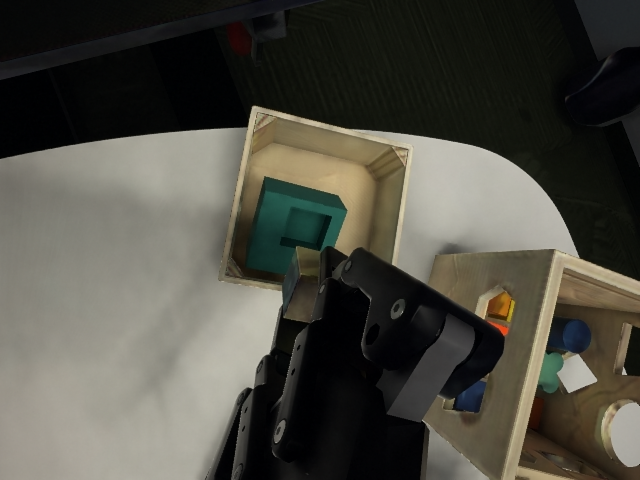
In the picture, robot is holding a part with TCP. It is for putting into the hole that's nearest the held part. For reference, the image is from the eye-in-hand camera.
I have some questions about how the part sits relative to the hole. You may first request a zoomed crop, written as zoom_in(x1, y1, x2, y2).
zoom_in(190, 150, 380, 340)
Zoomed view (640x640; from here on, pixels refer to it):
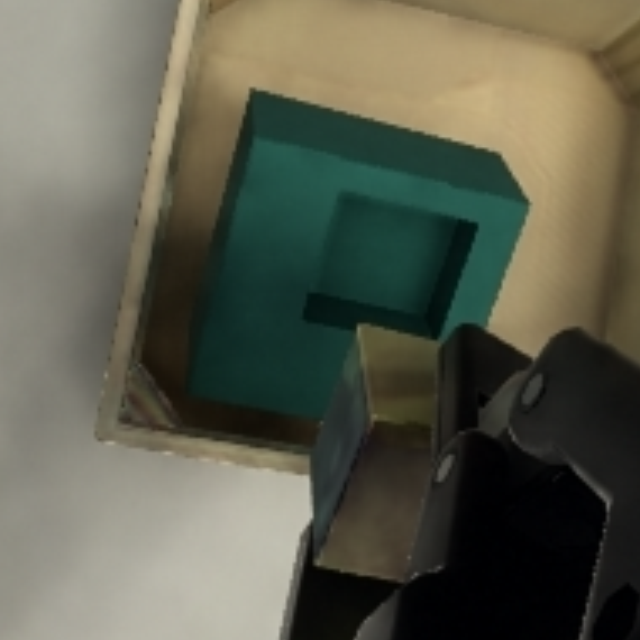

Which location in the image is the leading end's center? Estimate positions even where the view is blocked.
(413,411)

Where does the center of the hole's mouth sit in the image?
(389,272)

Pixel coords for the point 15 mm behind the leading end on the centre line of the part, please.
(424,463)

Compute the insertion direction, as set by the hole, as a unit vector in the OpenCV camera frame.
[-0.16, -0.44, 0.88]

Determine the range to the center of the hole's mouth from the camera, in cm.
26.9 cm

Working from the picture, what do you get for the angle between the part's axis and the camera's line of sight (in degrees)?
34.2°

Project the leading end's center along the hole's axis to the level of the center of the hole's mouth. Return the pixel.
(370,253)

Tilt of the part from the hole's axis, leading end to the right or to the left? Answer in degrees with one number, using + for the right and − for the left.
2.3

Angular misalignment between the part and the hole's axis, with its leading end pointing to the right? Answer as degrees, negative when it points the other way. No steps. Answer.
2.3

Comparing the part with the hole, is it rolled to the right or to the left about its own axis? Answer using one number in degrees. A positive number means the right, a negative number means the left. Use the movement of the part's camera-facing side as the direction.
1.5

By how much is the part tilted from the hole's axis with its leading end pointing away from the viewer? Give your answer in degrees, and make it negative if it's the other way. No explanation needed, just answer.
-1.7

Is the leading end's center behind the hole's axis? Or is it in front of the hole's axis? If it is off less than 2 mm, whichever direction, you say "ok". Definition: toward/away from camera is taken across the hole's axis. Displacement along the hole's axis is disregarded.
In front

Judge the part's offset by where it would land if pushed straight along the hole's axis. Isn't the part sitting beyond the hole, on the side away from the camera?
No

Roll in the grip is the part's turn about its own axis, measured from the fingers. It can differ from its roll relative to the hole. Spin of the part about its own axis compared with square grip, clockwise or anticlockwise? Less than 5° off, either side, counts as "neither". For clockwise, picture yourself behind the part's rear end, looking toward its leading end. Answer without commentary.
Anticlockwise

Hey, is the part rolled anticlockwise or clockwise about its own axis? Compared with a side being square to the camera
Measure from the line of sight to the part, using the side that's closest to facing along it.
Clockwise
